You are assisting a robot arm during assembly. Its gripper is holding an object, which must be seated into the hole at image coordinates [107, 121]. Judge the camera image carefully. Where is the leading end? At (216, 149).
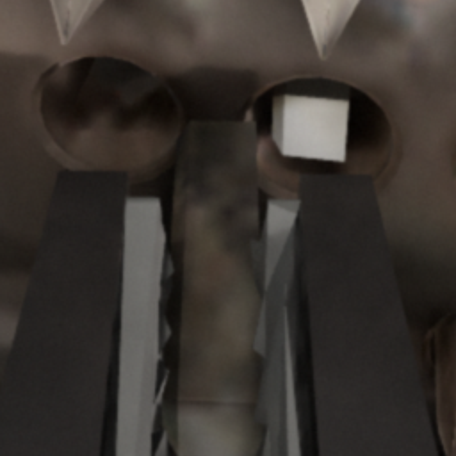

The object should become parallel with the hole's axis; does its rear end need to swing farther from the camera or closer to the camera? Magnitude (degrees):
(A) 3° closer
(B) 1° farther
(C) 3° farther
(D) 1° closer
A
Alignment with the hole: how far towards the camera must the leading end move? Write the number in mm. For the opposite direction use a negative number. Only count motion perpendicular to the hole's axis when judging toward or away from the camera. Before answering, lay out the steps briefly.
Leading end at (216, 149), hole at (107, 121)
Gap along the axis ≈ 2.1 mm
Pushed straight in, it lands at (220, 132)
Its miss has a component of 25.9 px closer to the camera
Scale that way ≈ 9.73 px/mm
Offset = 25.9 / 9.73 = 2.7 mm
Answer: -2.7
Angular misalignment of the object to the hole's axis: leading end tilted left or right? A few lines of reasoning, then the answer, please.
Leading end at (216, 149)
20 mm back along its center line: (213, 377)
If it were straight, that would be at (165, 351)
The difference has a component of 55.2 px right
At about 16.3 px/mm, that's 55.2 / 16.3 = 3.4 mm
Its rear end leans asin(3.4 / 20) = 10° that way, so its leading end points left
Answer: left
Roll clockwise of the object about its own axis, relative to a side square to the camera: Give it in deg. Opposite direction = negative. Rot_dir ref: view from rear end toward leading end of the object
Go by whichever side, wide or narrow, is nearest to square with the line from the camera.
0
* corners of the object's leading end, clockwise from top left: (177, 120), (256, 121), (253, 177), (178, 175)
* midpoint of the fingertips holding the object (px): (214, 264)
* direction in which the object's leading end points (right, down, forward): [0.06, -0.57, 0.82]
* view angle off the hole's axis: 40°
